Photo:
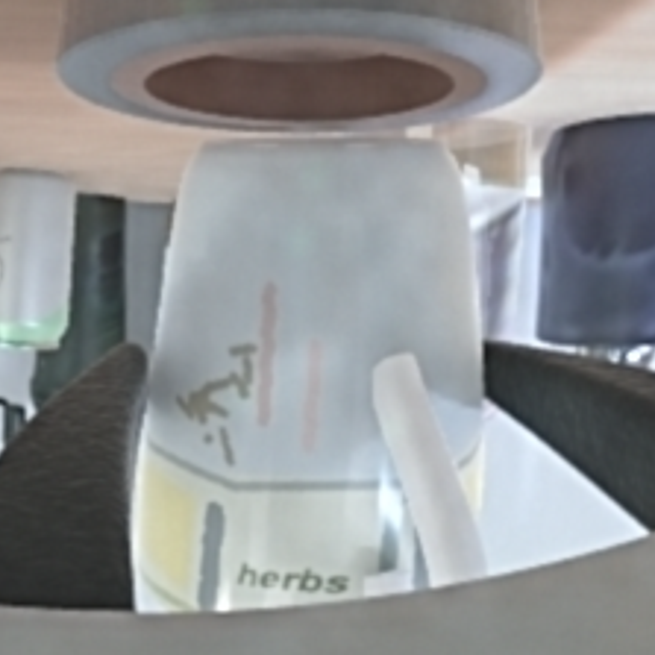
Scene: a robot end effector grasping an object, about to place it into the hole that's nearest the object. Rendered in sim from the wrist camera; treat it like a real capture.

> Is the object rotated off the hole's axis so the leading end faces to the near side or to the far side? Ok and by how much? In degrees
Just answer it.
12° to the near side

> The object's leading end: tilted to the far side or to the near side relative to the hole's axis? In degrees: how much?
12° to the near side

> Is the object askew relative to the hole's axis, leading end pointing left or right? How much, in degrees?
0°

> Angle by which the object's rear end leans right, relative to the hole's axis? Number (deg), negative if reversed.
0

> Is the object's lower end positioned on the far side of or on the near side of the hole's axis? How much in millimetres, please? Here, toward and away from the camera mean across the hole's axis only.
Hard to tell from this view: probably between 0.0 mm and 10.0 mm to the far side. I'd look again from closer, or from another side.

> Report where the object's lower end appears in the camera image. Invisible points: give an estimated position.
x=322, y=140

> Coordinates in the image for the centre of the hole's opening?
x=299, y=92

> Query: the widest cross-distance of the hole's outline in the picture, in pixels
312

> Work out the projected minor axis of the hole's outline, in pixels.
74

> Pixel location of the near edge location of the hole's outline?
x=296, y=48

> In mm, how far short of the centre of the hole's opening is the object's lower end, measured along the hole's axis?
7.7 mm

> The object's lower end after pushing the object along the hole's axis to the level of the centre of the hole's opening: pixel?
x=322, y=100

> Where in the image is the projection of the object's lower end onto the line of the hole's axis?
x=298, y=134

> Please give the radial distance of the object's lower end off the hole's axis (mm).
8.5
